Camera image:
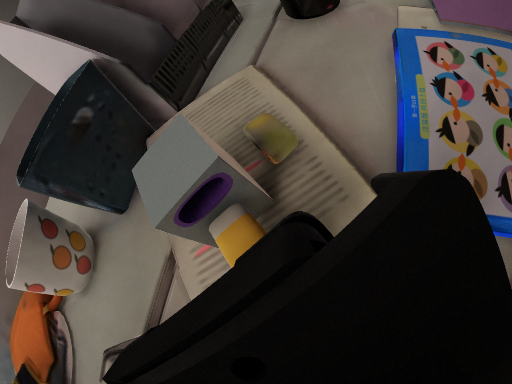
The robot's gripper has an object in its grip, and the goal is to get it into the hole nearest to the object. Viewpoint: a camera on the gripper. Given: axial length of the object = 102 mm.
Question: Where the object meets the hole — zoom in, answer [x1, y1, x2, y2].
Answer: [150, 140, 280, 270]
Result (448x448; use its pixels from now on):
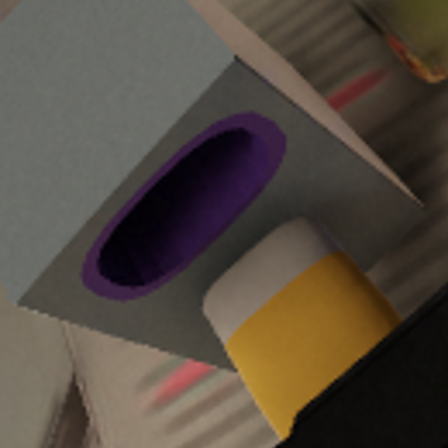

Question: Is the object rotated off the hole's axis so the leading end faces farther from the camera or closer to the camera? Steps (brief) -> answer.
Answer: Leading end at [257, 259]
20 mm back along its center line: [322, 351]
If it were straight, that would be at [318, 343]
The difference has a component of 11.2 px farther from the camera
At about 2.89 px/mm, that's 11.2 / 2.89 = 3.9 mm
Its rear end leans asin(3.9 / 20) = 11° that way, so its leading end points closer to the camera
Answer: Closer

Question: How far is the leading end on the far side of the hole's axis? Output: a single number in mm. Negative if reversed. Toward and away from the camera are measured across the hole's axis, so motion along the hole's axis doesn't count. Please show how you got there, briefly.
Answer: Leading end at [257, 259], hole at [184, 211]
Gap along the axis ≈ 1.4 mm
Pushed straight in, it lands at [253, 254]
Its miss has a component of 74.0 px farther from the camera
Scale that way ≈ 3.79 px/mm
Offset = 74.0 / 3.79 = 19.5 mm
Answer: +19.5

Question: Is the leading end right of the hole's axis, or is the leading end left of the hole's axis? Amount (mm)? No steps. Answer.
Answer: 5.3 mm right
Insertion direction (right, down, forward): [-0.55, -0.61, 0.57]
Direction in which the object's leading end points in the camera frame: [-0.57, -0.71, 0.40]
